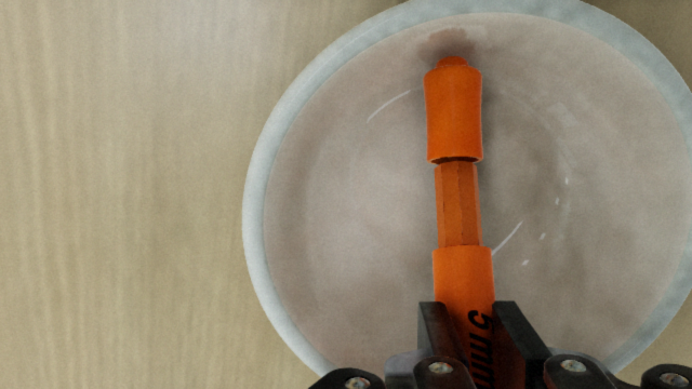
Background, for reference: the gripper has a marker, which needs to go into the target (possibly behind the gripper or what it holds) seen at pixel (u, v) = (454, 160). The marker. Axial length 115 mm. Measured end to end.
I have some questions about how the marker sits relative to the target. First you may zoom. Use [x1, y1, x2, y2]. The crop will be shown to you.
[360, 100, 550, 290]
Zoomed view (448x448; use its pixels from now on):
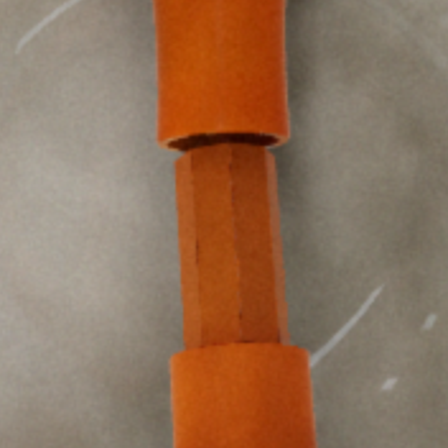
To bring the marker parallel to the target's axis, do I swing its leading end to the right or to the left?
Right
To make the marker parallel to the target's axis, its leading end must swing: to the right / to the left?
Right
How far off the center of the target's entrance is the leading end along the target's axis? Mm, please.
1.8 mm
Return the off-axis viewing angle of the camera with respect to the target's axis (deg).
80°
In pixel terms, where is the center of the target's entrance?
[222, 142]
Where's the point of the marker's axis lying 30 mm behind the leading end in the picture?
[239, 379]
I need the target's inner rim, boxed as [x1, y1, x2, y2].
[167, 132, 279, 151]
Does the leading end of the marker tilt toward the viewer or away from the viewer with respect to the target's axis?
Away
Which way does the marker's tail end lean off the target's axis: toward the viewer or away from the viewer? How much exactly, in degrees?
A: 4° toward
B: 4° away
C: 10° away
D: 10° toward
D
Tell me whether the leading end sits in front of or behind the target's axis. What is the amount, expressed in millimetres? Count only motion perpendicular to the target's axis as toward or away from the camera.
Behind, 2.9 mm
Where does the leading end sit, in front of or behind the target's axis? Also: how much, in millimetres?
Behind, 2.9 mm
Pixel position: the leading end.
[224, 159]
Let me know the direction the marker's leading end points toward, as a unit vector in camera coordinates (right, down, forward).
[-0.01, -0.96, 0.29]
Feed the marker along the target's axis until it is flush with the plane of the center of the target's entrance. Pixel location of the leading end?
[223, 146]
